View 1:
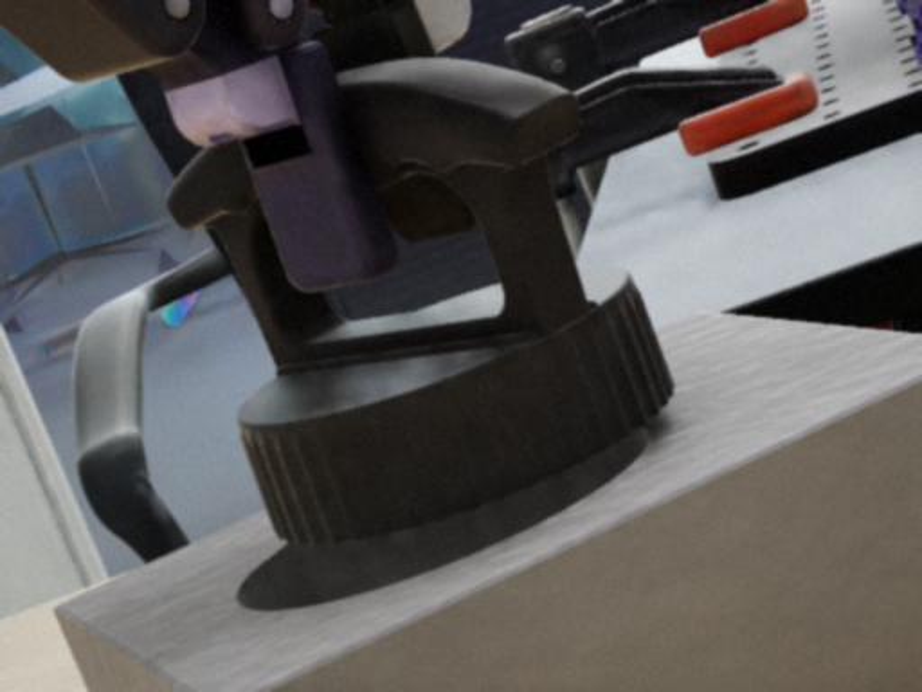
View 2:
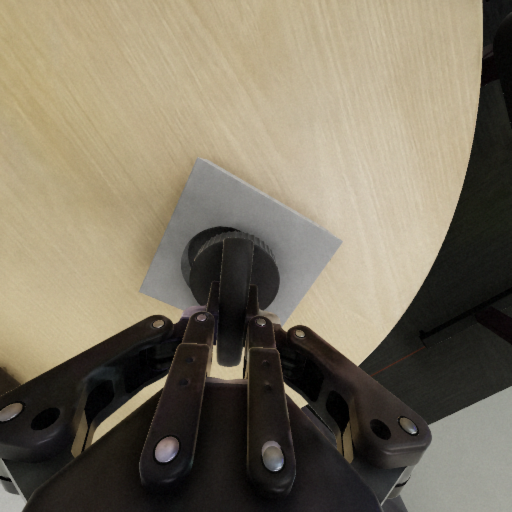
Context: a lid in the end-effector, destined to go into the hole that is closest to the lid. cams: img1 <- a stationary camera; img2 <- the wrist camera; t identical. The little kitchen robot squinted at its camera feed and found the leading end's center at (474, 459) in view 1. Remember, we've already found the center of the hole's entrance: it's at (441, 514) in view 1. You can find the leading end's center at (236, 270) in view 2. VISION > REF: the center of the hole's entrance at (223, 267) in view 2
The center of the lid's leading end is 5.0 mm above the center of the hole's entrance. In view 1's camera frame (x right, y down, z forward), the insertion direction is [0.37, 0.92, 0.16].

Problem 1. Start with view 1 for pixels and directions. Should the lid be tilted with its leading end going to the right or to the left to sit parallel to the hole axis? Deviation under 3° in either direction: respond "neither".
neither
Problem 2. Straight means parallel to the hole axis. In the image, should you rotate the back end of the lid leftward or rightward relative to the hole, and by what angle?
Leftward, 2°
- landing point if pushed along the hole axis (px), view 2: (236, 268)
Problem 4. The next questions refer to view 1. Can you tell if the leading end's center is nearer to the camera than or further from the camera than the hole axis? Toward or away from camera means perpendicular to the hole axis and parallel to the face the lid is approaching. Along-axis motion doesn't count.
further
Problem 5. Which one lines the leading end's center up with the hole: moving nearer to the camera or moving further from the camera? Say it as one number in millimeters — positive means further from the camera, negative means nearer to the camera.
-6.8
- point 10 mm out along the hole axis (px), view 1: (418, 457)
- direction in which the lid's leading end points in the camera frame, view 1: [0.34, 0.92, 0.18]
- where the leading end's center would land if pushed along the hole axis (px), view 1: (485, 487)
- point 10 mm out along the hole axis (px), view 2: (222, 272)
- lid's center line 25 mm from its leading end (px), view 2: (234, 286)
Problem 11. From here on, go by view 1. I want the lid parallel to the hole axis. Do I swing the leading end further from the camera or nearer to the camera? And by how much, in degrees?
1° nearer
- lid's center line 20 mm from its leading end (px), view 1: (432, 345)
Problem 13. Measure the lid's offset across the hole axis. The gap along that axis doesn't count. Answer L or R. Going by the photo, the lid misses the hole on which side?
R
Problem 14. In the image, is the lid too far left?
No
